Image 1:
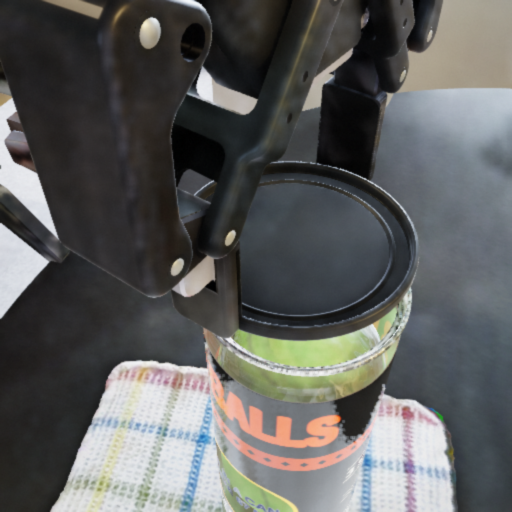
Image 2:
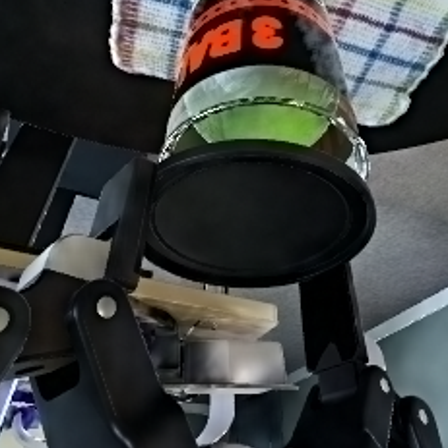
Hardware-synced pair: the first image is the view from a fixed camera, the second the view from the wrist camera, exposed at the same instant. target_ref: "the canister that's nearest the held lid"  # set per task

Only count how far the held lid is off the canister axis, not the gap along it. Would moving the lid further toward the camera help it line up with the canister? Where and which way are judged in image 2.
Yes
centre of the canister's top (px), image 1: (303, 281)
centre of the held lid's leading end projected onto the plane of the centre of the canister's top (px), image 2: (250, 187)
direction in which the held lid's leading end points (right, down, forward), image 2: [-0.02, -0.70, 0.72]
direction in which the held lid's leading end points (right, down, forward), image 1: [0.00, 0.71, 0.71]
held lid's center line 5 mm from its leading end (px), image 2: (251, 233)
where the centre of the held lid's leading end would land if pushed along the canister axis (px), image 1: (291, 273)
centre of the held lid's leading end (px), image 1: (293, 244)
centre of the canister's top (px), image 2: (263, 181)
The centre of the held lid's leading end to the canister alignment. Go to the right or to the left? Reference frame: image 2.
right
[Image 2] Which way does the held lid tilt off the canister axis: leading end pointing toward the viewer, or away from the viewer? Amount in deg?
0°
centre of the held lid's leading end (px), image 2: (251, 220)
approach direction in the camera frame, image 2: [-0.02, -0.70, 0.72]
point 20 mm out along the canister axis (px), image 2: (264, 230)
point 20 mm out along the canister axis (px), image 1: (307, 239)
